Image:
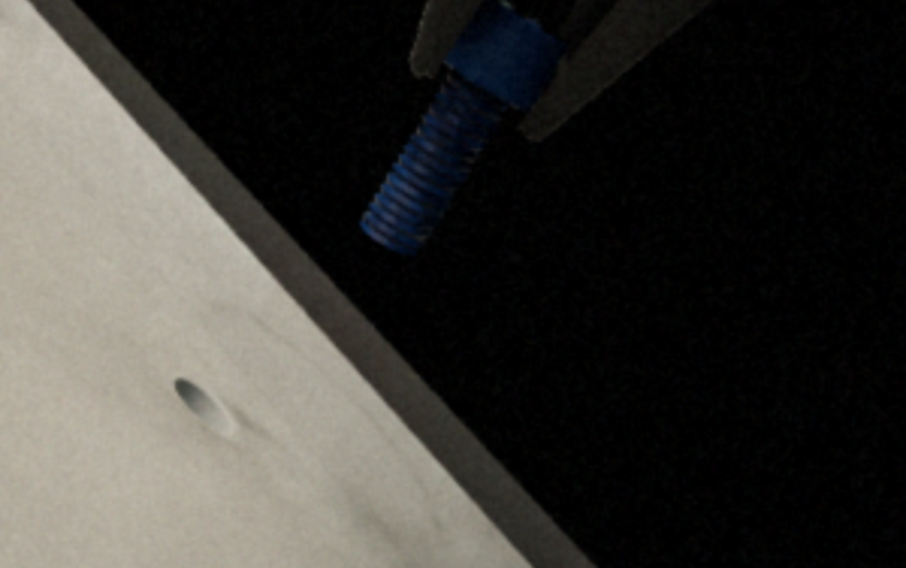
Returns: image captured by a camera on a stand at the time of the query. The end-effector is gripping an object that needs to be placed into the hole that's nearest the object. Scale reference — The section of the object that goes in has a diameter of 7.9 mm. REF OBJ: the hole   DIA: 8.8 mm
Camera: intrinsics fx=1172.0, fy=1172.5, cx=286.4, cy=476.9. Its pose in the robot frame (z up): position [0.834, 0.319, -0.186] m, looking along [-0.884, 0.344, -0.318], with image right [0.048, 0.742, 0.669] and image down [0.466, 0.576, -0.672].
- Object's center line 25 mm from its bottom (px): x=510, y=40
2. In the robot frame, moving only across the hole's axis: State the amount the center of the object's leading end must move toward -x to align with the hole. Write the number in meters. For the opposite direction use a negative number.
0.0000
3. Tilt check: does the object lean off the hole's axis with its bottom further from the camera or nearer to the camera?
Further
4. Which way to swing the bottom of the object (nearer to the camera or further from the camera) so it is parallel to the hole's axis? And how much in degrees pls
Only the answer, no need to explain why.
Nearer, 6 degrees
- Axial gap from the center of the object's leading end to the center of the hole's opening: 0.0301 m
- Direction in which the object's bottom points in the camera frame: [-0.49, 0.76, 0.43]
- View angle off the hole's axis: 71 degrees
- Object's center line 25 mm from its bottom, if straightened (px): x=547, y=70
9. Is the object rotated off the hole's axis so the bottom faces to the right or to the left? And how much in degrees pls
Right, 12 degrees
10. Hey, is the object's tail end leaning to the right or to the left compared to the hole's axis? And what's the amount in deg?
Left, 12 degrees
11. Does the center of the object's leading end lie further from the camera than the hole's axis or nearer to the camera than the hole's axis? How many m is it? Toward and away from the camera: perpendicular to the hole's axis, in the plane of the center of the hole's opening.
Further, 0.0008 m
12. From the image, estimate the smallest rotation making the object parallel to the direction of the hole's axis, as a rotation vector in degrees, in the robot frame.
[-13, -3, 0]
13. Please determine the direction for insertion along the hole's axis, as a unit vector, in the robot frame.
[0.00, 0.00, -1.00]
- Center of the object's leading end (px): x=388, y=238
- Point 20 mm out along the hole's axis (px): x=313, y=287
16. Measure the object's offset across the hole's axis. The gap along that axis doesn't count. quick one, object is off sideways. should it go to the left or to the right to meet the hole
to the left
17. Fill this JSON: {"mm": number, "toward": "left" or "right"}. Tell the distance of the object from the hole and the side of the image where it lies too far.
{"mm": 2.5, "toward": "right"}
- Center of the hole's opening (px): x=203, y=404
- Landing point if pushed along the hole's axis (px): x=219, y=417
